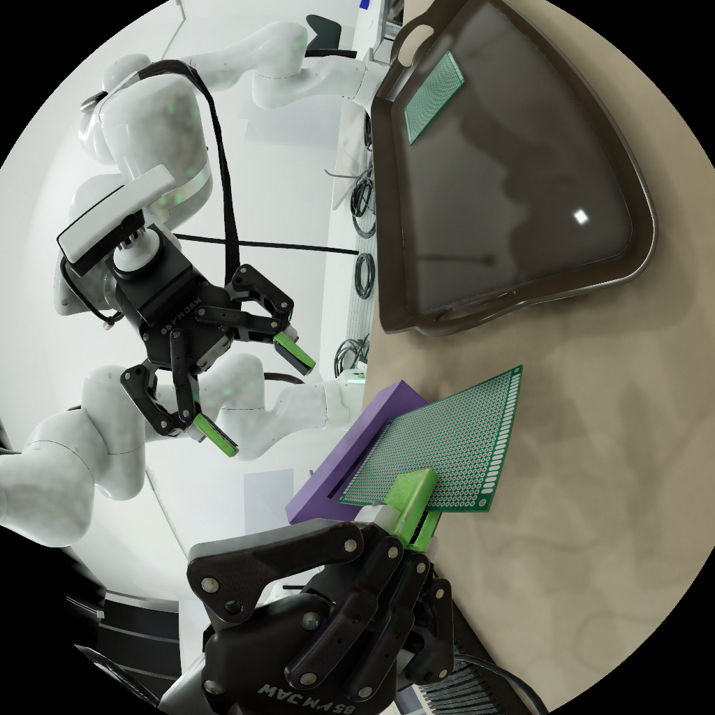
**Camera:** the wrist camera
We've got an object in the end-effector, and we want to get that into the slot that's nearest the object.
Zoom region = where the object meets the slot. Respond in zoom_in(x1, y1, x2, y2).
zoom_in(310, 310, 580, 580)
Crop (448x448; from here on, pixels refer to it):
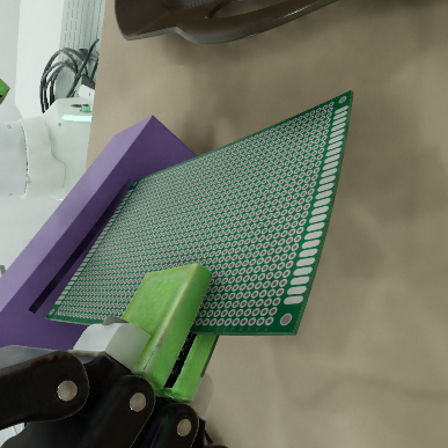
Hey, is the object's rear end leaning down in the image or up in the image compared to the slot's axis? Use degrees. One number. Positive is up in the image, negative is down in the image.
8
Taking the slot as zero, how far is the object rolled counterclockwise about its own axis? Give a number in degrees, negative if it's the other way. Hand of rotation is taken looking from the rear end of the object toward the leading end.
0
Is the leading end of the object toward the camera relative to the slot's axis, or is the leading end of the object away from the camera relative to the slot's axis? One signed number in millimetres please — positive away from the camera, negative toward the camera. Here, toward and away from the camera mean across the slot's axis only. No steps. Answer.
0
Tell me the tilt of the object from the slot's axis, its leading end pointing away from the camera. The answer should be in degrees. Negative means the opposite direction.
-11
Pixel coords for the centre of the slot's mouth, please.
[83, 244]
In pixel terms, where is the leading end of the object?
[94, 245]
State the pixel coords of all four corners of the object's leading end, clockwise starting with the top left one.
[133, 180], [136, 182], [47, 319], [44, 317]
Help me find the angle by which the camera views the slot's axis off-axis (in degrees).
18
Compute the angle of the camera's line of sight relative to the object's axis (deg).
31
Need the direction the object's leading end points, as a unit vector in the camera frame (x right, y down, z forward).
[-0.48, 0.39, 0.79]
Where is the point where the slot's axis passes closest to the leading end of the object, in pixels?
[94, 245]
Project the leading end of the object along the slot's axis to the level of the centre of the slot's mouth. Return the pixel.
[83, 244]
